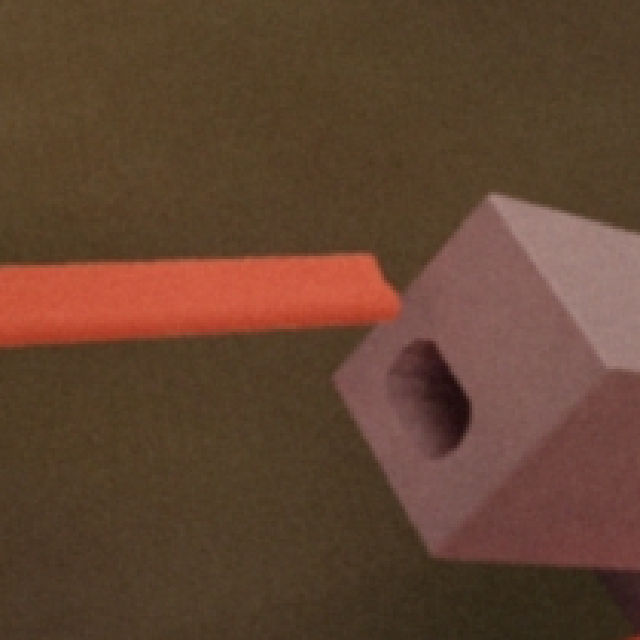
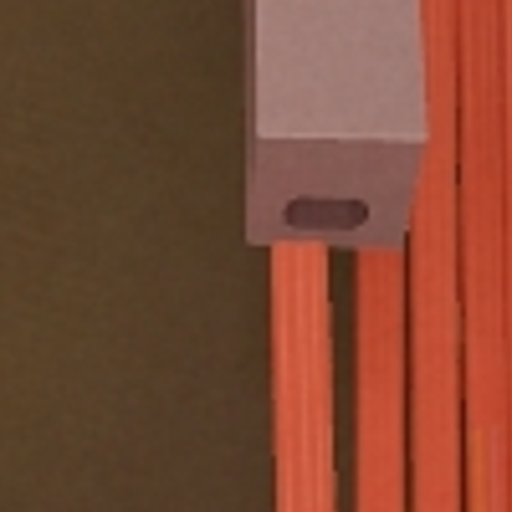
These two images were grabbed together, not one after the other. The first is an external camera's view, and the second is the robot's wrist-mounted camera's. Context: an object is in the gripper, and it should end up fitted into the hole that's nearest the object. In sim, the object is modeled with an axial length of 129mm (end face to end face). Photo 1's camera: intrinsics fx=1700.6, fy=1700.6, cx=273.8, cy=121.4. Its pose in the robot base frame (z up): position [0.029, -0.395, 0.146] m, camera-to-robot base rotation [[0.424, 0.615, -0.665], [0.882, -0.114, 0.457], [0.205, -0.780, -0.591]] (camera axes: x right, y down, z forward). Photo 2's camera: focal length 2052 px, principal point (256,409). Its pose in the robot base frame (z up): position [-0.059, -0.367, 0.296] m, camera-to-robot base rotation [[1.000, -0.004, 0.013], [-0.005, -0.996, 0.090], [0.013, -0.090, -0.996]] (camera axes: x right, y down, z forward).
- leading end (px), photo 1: (379,287)
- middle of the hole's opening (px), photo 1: (427,399)
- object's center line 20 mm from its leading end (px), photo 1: (167,298)
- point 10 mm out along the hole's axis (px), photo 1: (345,386)
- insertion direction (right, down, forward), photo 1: [0.73, 0.21, 0.66]
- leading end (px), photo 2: (298,245)
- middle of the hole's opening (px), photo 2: (325,213)
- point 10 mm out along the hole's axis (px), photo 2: (327,282)
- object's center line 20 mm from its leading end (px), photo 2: (303,408)
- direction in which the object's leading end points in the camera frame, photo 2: [-0.02, -0.96, 0.26]
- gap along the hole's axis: 9.8 mm
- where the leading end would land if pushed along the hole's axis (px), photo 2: (297,177)
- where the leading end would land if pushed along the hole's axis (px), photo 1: (458,304)

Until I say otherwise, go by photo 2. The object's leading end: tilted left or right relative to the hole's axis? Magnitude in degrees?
0 degrees

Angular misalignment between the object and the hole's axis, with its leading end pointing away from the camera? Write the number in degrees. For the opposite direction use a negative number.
-14

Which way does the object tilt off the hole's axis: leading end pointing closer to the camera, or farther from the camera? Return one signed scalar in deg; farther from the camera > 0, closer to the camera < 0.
-14

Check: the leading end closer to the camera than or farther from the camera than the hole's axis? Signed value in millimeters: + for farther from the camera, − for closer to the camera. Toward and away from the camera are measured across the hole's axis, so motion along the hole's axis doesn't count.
-7.8

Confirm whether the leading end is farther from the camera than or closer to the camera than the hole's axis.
closer

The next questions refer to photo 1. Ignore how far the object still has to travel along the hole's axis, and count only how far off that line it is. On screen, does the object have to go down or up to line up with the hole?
Down
